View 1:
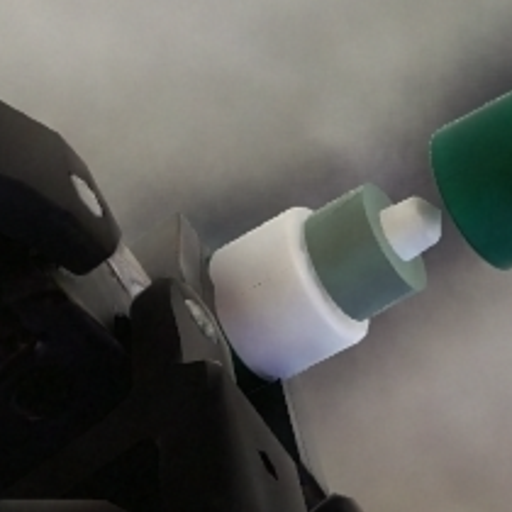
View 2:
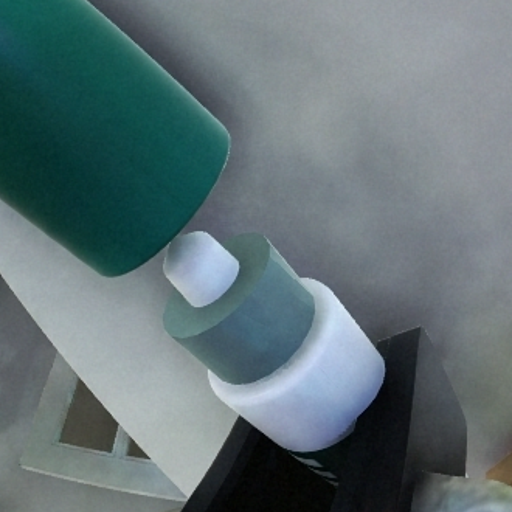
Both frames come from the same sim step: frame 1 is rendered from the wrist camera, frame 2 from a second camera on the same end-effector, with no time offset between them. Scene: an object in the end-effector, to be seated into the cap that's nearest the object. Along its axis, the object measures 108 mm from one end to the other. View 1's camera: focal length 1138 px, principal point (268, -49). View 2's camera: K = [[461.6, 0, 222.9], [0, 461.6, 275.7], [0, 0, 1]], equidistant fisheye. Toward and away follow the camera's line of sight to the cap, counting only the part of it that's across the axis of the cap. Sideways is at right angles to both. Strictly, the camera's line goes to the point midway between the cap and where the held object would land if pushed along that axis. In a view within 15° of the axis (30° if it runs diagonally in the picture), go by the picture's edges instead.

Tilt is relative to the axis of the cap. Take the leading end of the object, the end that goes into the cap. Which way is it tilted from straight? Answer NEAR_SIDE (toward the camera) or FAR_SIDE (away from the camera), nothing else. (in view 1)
FAR_SIDE

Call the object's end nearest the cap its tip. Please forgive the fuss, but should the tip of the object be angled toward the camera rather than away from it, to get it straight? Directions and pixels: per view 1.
Yes

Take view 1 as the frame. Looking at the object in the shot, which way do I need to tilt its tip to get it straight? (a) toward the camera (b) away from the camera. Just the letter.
a

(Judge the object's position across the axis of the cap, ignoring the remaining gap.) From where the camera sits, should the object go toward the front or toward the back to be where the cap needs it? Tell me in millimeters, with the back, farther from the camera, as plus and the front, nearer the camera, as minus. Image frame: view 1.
+2.3 mm
